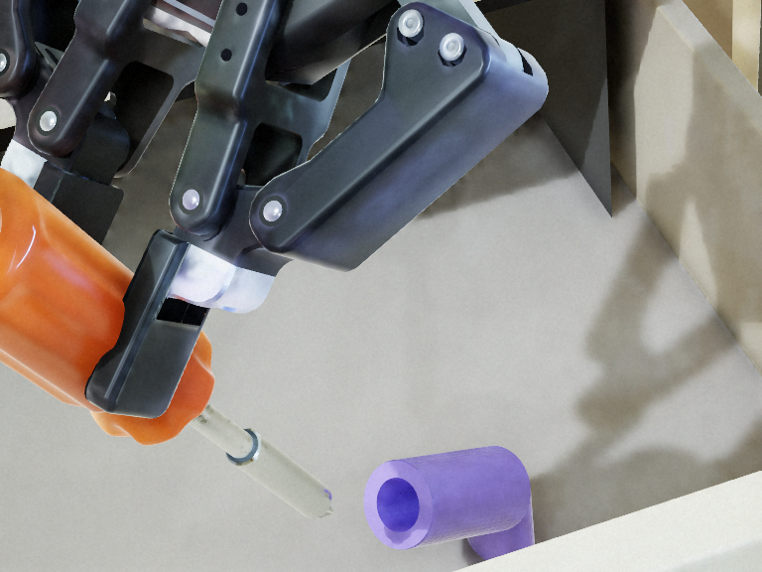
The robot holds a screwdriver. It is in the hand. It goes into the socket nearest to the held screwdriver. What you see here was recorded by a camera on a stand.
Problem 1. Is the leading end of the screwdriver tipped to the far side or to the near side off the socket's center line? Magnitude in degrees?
22° to the far side
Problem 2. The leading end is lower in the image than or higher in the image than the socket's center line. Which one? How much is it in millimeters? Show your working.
Leading end at (331, 512), socket at (397, 505)
Gap along the axis ≈ 29.2 mm
Pushed straight in, it lands at (401, 500)
Its miss has a component of 3.4 px toward the top of the picture
Scale that way ≈ 3.74 px/mm
Offset = 3.4 / 3.74 = 0.9 mm
=> 0.9 mm higher
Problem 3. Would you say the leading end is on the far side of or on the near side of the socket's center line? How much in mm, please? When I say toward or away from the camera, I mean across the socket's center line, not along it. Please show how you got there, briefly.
Leading end at (331, 512), socket at (397, 505)
Gap along the axis ≈ 29.2 mm
Pushed straight in, it lands at (401, 500)
Its miss has a component of 4.6 px to the near side
Scale that way ≈ 2.88 px/mm
Offset = 4.6 / 2.88 = 1.6 mm
=> 1.6 mm to the near side
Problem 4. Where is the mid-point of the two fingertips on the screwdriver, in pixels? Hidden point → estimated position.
(64, 372)
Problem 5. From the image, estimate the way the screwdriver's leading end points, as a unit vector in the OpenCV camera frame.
[0.35, 0.36, 0.87]
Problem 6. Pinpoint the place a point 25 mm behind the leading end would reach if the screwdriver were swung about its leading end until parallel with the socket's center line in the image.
(266, 523)
